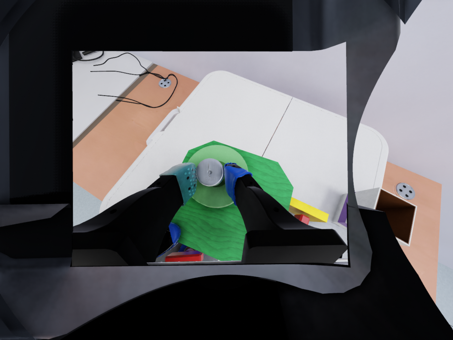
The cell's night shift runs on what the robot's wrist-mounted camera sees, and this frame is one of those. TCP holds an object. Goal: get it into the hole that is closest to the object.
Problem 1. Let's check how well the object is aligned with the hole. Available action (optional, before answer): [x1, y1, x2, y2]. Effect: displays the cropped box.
[170, 140, 270, 240]
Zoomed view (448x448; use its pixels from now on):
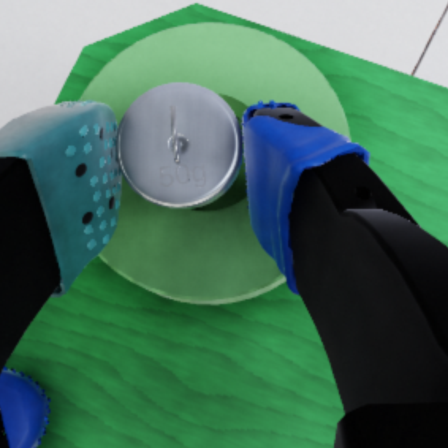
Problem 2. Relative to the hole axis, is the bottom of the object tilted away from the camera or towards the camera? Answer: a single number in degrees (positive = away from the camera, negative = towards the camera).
11
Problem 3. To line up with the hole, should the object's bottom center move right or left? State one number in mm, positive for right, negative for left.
4.6
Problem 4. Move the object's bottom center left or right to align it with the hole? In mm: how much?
4.6 mm right
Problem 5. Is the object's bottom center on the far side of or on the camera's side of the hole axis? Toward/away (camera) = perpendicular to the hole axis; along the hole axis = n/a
Camera's side
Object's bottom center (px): (186, 151)
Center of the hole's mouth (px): (207, 150)
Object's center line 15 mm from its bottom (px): (178, 144)
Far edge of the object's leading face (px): (168, 98)
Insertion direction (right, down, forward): [0.01, 0.32, 0.95]
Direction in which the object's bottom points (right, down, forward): [-0.01, 0.12, 0.99]
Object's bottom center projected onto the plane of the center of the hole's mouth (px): (191, 164)
